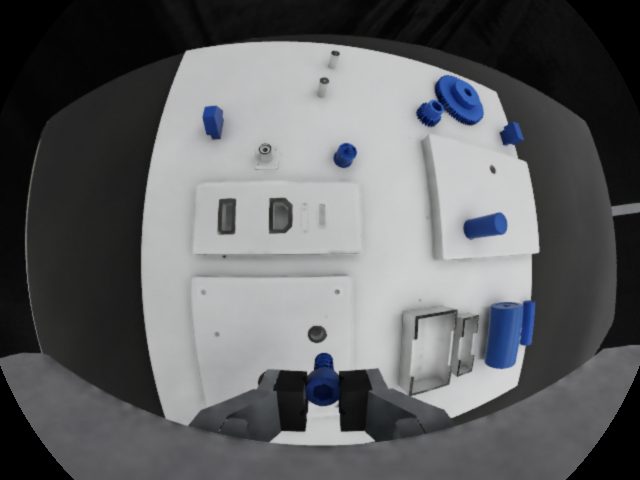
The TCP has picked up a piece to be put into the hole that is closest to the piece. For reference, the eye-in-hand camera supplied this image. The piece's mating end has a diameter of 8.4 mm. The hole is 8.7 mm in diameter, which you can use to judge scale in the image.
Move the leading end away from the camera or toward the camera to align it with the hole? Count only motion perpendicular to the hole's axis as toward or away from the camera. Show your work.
Leading end at (323, 360), hole at (317, 334)
Gap along the axis ≈ 52.6 mm
Pushed straight in, it lands at (312, 329)
Its miss has a component of 6.6 px toward the camera
Scale that way ≈ 1.39 px/mm
Offset = 6.6 / 1.39 = 4.7 mm
Answer: away
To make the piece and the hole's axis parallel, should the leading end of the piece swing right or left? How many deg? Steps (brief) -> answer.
Leading end at (323, 360)
20 mm back along its center line: (323, 381)
If it were straight, that would be at (331, 380)
The difference has a component of 7.8 px left
At about 2.63 px/mm, that's 7.8 / 2.63 = 3.0 mm
Its tail end leans asin(3.0 / 20) = 9° that way, so its leading end points right
Answer: left, 9°
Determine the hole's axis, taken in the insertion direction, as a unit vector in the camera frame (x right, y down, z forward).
[-0.13, 0.09, 0.99]
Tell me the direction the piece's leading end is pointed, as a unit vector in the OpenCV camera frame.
[0.03, 0.08, 1.00]
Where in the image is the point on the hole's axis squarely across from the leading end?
(330, 367)
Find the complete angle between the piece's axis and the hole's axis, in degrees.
9°
